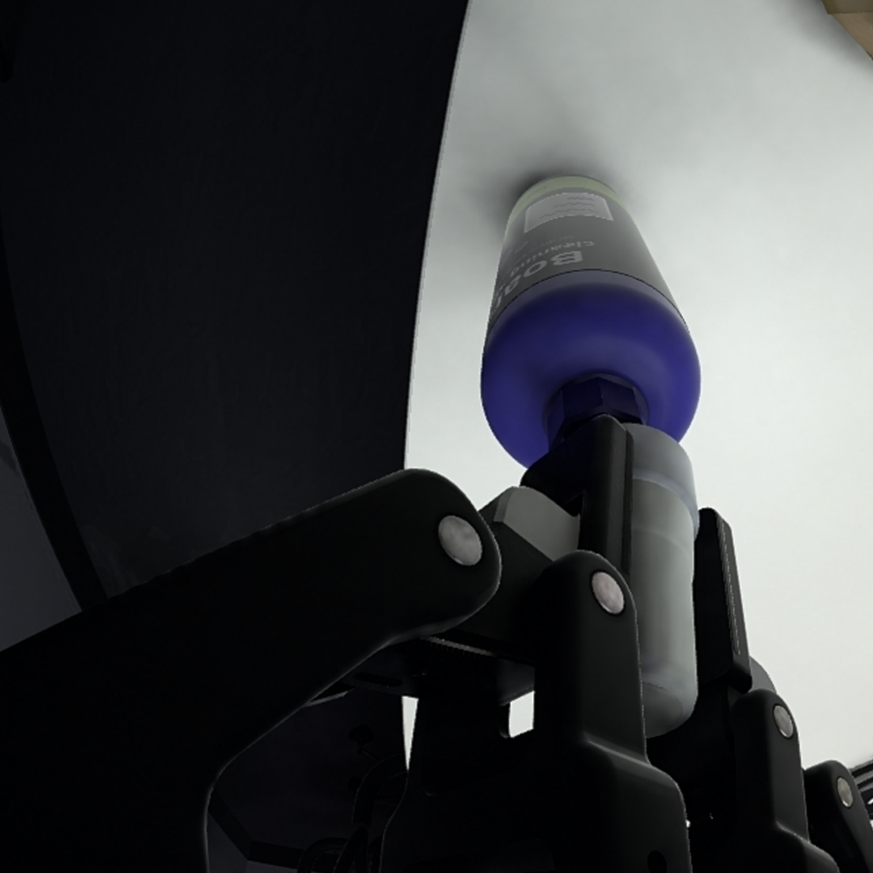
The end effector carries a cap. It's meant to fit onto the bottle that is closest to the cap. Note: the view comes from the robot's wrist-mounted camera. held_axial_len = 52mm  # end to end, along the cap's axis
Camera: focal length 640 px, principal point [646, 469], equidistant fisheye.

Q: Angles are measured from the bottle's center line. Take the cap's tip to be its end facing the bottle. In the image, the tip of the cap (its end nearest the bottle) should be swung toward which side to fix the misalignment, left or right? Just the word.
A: left

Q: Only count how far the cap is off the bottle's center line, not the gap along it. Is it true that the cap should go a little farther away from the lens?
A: No

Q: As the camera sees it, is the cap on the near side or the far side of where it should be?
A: the far side

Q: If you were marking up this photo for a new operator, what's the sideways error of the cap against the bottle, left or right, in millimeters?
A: Right, 3.9 mm

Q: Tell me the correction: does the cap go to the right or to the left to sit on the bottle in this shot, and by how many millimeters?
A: To the left, 3.9 millimeters

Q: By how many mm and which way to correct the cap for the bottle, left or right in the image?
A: 3.9 mm left
